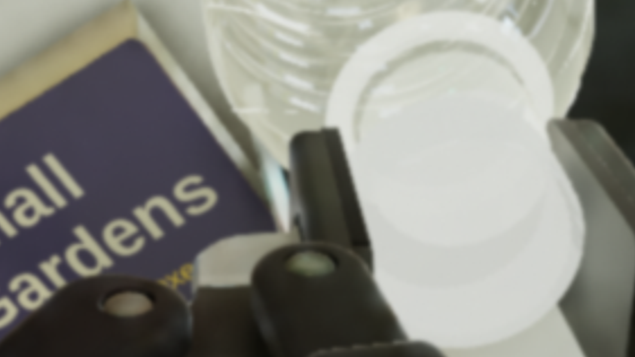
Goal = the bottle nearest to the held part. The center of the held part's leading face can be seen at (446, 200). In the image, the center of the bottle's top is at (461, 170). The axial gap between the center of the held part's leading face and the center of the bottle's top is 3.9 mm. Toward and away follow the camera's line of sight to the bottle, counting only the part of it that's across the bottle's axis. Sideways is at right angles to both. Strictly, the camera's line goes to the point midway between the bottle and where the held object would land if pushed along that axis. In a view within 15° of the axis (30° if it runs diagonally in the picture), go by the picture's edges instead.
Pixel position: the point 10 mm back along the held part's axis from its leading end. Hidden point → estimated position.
(461, 235)
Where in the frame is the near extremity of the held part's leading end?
(407, 104)
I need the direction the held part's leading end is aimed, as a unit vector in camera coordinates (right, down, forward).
[-0.02, -0.40, 0.92]
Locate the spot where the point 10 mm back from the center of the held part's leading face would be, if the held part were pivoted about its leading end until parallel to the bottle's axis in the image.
(463, 244)
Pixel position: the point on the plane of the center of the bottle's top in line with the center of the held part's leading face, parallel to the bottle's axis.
(440, 185)
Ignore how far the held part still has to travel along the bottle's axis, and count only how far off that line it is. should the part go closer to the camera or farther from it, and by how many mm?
closer to the camera, 1.0 mm
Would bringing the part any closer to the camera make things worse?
No
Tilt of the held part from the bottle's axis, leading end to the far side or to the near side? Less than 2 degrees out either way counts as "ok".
far side
